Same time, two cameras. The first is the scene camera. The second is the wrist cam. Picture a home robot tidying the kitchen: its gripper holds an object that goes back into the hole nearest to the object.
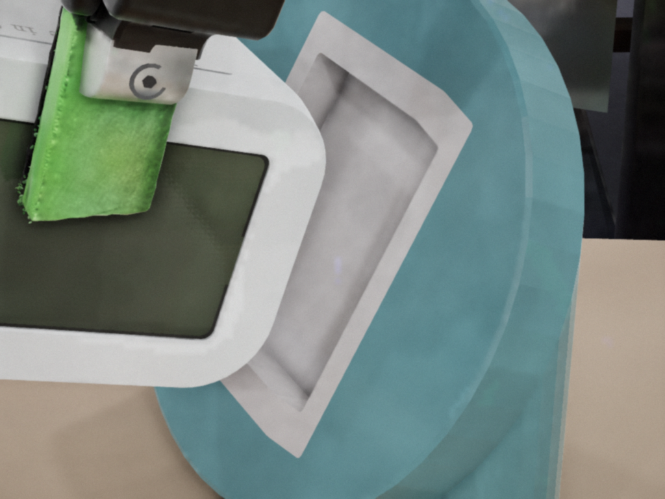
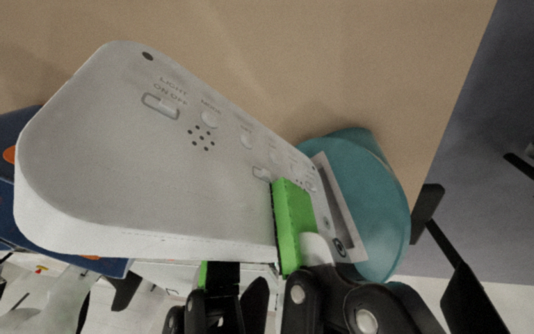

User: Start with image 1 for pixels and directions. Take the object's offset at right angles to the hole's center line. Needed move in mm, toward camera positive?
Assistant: 1.0 mm
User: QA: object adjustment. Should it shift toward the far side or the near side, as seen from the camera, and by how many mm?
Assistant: Near side, 1.0 mm
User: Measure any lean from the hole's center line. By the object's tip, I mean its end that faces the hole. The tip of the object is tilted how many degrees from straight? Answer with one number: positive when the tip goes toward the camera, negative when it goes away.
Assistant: +9.6°
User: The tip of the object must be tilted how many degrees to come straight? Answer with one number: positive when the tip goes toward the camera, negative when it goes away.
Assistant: -9.6°
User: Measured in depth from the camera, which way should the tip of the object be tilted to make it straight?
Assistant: Away from the camera
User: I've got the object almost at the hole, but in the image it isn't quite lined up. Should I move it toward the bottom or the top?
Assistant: bottom
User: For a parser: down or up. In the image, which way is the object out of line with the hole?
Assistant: up
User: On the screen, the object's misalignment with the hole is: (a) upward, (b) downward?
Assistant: (a) upward
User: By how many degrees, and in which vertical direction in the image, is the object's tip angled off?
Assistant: 6.7° up
